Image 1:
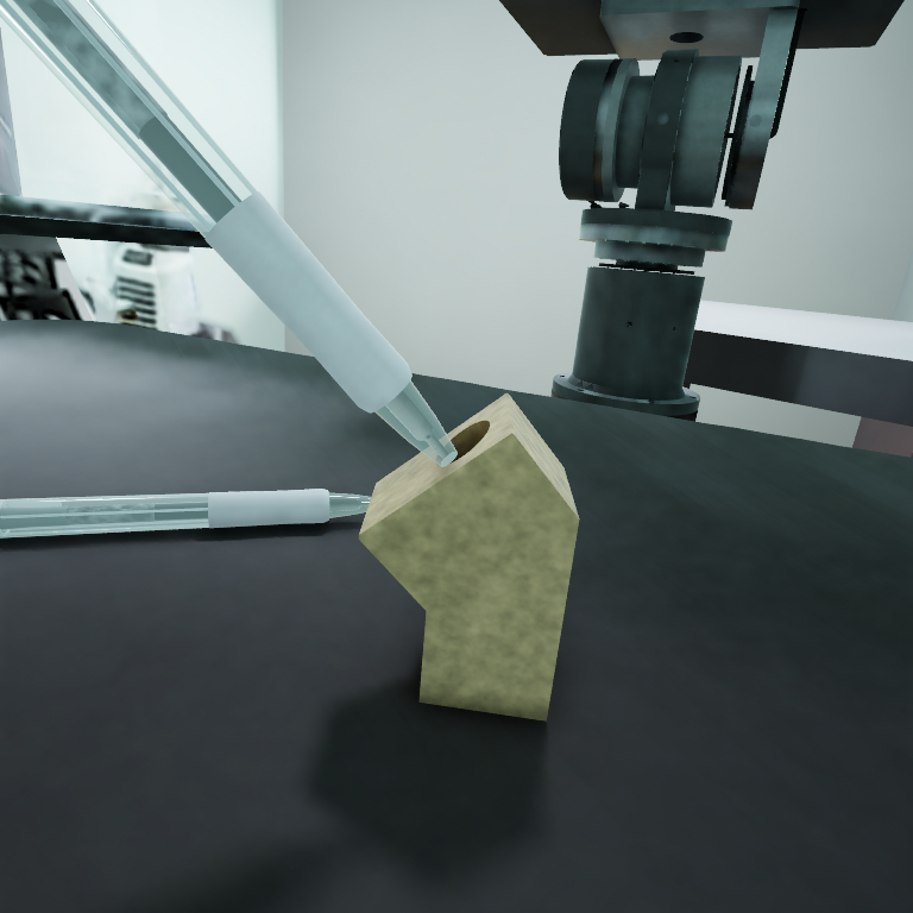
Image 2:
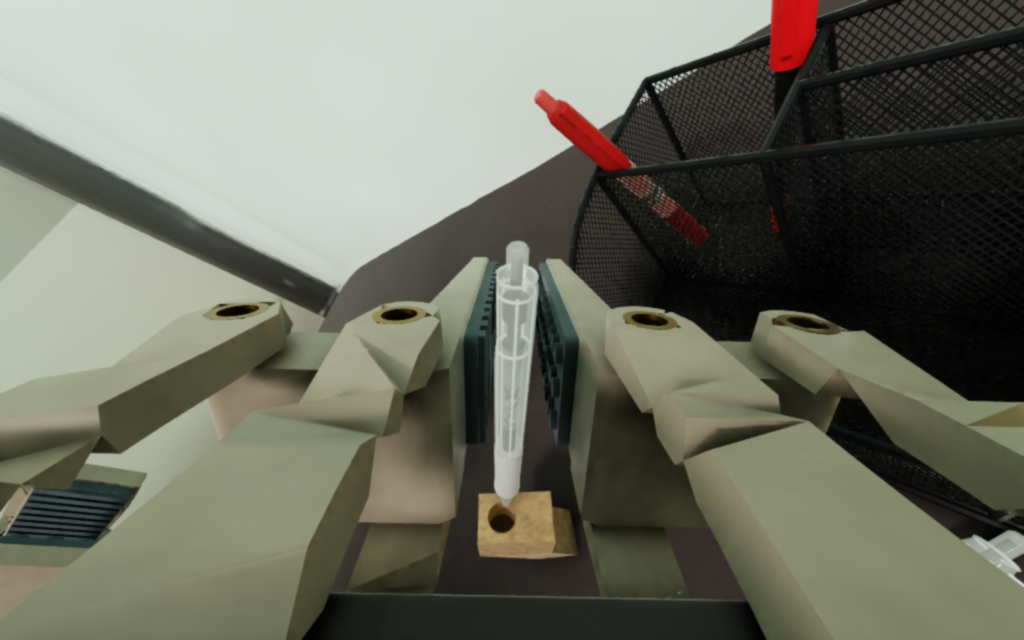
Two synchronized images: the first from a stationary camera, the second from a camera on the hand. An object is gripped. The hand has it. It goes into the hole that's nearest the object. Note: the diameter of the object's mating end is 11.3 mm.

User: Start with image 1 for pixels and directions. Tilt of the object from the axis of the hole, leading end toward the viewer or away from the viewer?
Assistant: away

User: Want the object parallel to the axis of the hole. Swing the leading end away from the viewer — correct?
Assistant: no

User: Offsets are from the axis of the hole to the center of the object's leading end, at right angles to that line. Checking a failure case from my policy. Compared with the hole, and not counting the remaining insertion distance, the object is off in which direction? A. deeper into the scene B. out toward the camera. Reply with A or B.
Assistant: B

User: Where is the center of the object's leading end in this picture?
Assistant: (448, 459)

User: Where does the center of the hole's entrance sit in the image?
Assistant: (462, 442)

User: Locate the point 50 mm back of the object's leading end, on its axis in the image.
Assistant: (255, 242)

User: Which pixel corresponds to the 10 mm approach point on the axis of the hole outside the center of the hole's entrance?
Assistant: (431, 404)

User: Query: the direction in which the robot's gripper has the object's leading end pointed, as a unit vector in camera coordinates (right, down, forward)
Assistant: [0.62, 0.70, 0.35]

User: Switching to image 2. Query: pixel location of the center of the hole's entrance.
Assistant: (501, 517)

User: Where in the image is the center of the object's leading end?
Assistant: (506, 502)

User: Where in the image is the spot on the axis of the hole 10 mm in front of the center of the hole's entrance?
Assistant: (501, 510)

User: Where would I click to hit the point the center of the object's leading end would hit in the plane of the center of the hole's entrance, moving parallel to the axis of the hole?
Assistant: (506, 502)

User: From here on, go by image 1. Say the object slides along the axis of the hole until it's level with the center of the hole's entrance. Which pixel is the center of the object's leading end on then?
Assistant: (451, 462)

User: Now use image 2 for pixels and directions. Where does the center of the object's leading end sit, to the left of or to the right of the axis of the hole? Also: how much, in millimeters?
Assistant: right, 2.2 mm

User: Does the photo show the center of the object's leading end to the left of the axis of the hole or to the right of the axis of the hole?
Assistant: right

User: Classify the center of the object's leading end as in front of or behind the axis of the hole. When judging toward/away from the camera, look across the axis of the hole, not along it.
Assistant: behind

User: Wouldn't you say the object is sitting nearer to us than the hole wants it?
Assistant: No

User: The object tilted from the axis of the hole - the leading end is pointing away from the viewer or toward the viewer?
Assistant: toward
